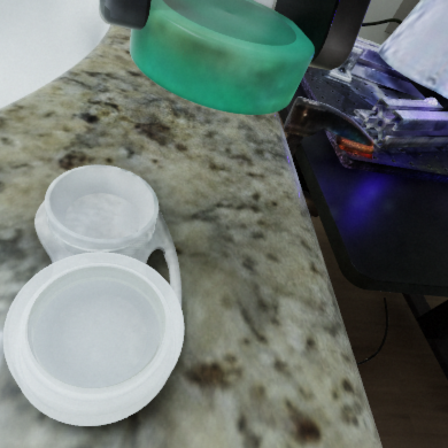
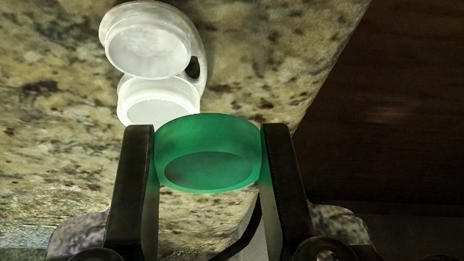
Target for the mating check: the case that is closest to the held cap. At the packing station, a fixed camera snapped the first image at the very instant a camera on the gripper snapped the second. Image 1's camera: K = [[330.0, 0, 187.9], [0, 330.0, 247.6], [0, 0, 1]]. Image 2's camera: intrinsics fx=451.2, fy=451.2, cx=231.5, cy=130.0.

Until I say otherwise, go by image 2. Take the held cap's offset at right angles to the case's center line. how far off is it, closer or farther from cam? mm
closer, 4 mm

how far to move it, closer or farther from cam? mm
farther, 4 mm

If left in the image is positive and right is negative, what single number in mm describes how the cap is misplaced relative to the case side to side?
-18 mm

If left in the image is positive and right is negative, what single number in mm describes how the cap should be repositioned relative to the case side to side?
+18 mm

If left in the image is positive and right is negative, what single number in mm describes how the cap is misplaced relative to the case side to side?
-18 mm
